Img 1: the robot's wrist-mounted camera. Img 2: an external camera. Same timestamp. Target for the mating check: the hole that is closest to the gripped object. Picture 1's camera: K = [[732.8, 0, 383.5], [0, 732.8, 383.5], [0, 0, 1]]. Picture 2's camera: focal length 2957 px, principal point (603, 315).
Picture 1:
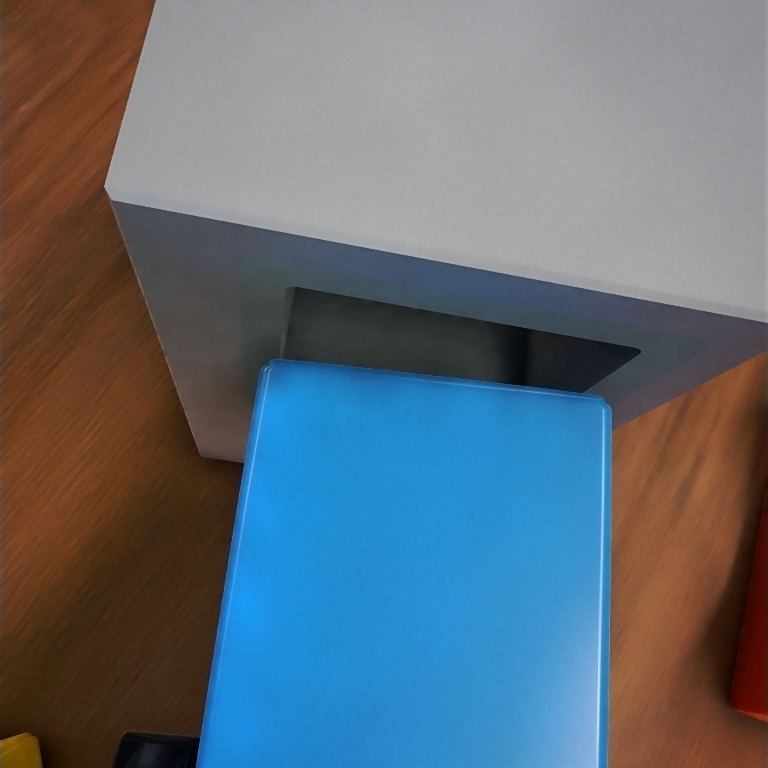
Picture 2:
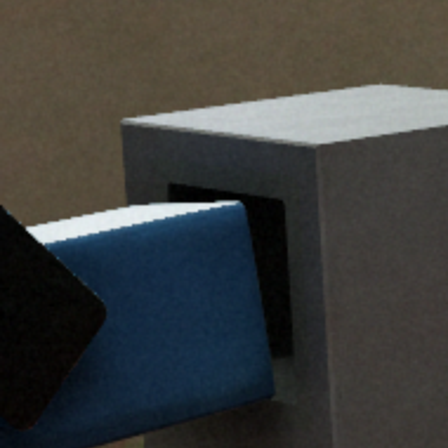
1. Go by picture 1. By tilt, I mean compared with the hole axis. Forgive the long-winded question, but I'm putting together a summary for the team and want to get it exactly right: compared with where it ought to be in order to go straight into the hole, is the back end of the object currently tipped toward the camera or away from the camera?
Away
